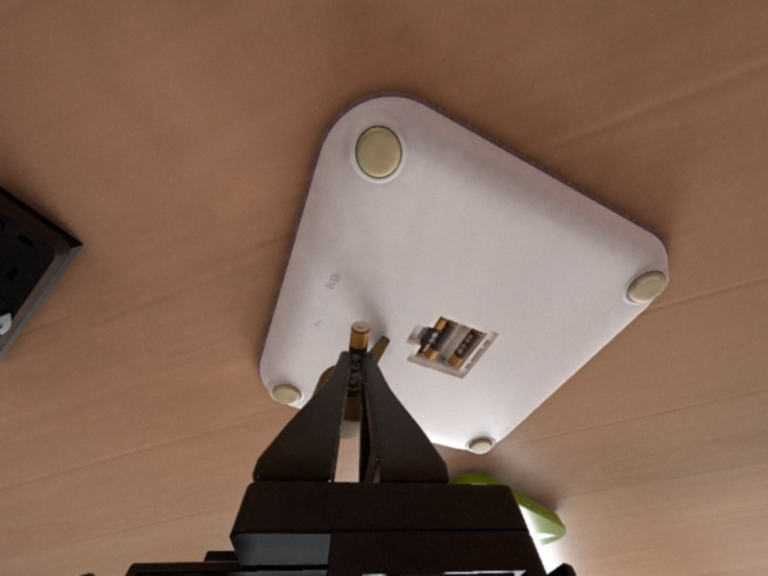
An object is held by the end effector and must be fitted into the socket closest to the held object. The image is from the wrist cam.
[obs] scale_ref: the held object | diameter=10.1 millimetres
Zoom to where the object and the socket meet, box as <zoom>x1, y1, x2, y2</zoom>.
<zoom>320, 330, 420, 430</zoom>
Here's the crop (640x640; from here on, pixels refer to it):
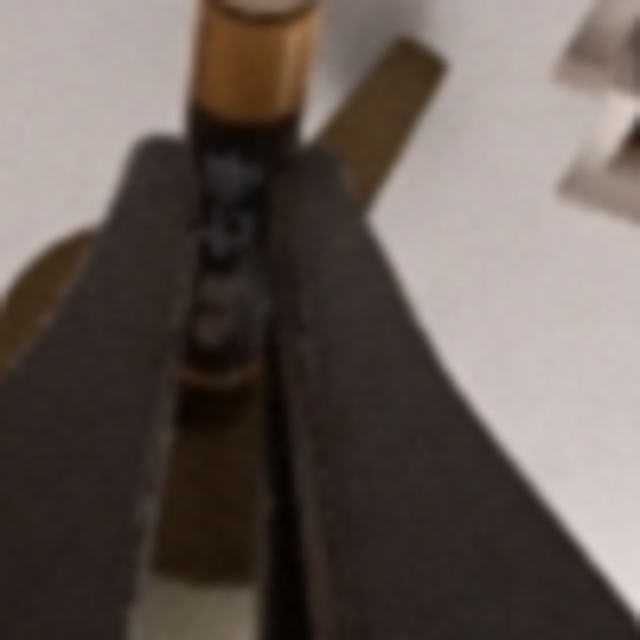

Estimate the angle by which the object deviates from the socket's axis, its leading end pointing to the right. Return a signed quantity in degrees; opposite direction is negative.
14

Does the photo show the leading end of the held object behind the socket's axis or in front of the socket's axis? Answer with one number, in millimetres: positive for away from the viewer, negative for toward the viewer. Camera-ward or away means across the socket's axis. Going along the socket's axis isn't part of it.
-0.2

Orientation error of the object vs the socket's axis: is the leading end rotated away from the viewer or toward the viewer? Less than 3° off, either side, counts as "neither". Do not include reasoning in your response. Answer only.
Away

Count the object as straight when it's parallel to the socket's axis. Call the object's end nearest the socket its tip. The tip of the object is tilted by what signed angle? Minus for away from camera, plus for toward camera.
-5°

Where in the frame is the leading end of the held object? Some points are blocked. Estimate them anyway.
x=213, y=347

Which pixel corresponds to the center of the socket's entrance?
x=197, y=380

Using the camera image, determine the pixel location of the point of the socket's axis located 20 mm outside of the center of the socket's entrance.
x=271, y=238

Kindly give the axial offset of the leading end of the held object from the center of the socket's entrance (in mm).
5.0

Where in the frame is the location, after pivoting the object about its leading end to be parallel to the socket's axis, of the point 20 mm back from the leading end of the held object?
x=290, y=201

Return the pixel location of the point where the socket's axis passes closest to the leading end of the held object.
x=215, y=346

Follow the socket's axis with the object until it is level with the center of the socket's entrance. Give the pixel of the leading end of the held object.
x=196, y=381

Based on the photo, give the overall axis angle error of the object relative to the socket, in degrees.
15
